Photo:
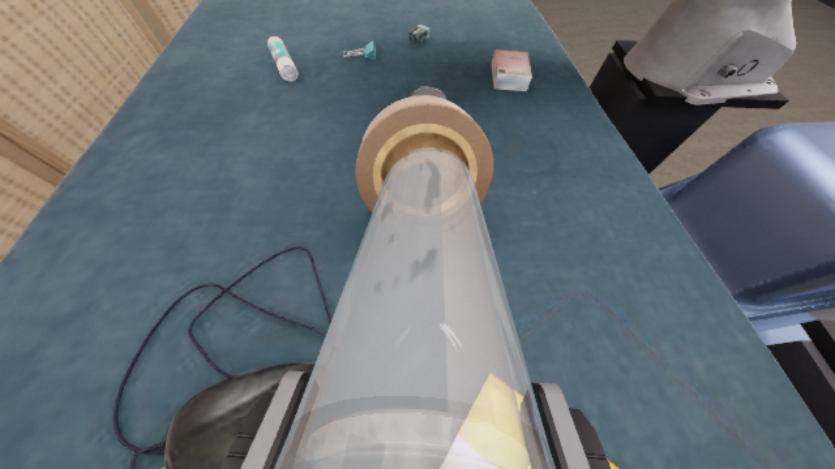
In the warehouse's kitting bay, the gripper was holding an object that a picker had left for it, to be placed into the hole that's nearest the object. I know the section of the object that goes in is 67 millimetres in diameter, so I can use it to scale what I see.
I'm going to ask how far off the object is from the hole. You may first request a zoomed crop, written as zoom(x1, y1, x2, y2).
zoom(280, 39, 710, 469)
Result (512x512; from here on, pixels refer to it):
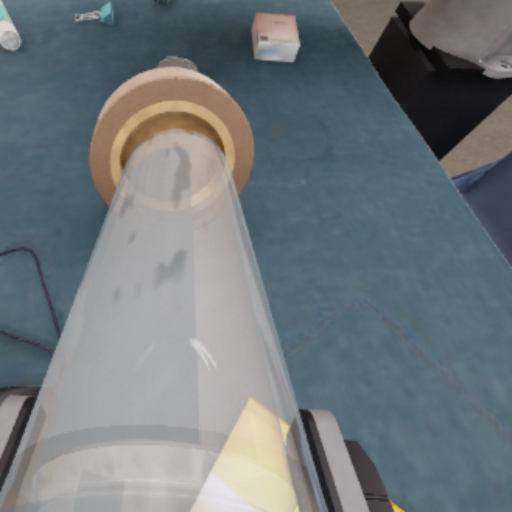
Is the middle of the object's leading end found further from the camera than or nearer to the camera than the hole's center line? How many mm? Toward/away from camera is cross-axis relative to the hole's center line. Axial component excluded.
4.5 mm further
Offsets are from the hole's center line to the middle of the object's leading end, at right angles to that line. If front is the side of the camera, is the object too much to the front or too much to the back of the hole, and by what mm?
Too much to the back, 4.5 mm.
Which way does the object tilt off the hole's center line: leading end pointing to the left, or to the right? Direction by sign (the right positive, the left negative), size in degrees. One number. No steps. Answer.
+7
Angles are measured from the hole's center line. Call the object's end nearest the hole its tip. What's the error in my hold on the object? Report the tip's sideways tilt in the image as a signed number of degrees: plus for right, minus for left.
7°
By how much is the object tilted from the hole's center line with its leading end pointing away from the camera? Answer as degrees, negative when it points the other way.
+2
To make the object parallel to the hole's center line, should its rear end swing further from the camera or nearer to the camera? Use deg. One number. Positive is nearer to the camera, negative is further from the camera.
-2
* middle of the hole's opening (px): (173, 165)
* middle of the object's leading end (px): (177, 180)
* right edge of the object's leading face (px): (229, 170)
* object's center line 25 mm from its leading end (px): (176, 199)
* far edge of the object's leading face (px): (187, 223)
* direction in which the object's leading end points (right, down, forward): [0.05, -0.57, 0.82]
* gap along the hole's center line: 13.3 mm
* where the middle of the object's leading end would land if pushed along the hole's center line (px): (174, 171)
